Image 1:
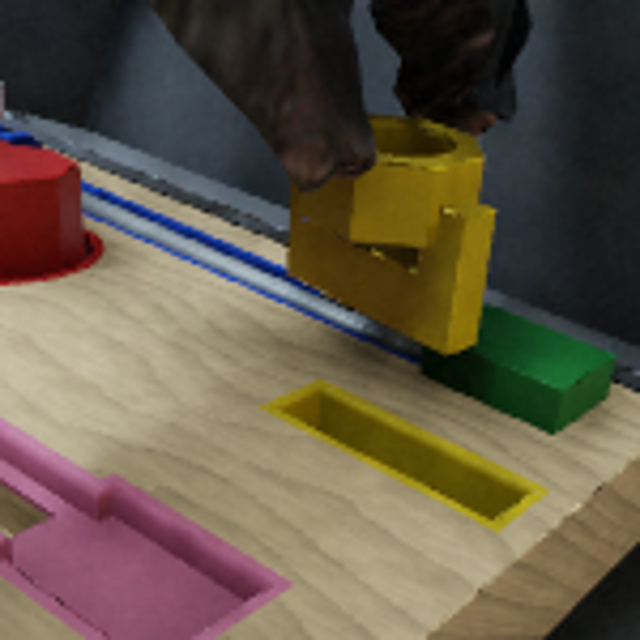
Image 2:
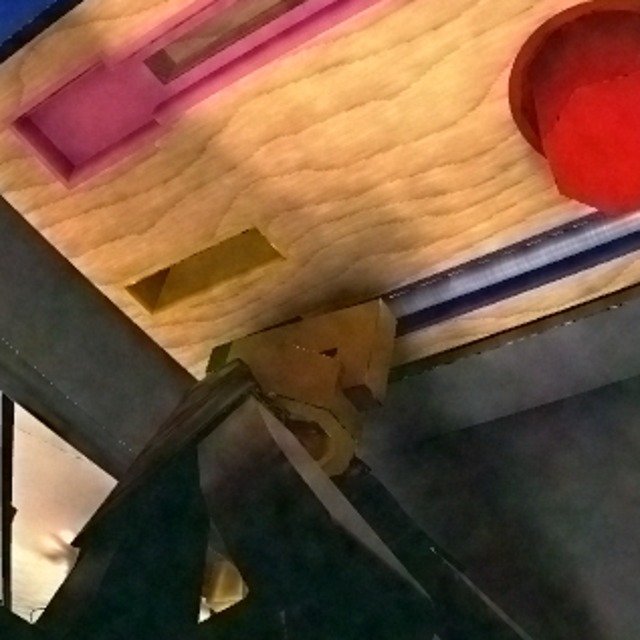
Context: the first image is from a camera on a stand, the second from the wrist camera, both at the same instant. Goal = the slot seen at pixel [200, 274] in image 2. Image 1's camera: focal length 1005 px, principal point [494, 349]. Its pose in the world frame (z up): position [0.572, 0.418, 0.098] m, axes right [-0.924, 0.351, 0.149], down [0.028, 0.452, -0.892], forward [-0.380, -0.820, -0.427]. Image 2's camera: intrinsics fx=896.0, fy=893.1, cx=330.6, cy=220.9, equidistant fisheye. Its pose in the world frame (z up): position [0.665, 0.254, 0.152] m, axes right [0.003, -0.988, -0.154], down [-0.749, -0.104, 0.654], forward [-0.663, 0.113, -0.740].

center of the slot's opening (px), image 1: [400, 447]
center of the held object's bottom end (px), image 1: [377, 308]
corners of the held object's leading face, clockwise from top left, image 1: [285, 274], [316, 265], [476, 344], [447, 357]
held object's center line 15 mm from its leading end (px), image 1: [385, 220]
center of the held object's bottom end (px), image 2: [312, 330]
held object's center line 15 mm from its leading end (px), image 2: [297, 387]
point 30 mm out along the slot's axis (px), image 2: [161, 382]
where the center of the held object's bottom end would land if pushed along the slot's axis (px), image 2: [320, 296]
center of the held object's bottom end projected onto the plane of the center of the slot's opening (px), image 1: [371, 362]
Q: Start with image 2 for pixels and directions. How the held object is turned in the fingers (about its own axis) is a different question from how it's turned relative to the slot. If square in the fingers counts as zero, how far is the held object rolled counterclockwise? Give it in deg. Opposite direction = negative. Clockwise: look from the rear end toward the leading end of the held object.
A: -6
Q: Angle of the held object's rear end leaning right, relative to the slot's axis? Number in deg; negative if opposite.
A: -1
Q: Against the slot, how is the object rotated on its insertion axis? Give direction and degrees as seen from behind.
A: Clockwise 5°
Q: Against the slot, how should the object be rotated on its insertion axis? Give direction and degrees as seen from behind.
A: Anticlockwise 5°
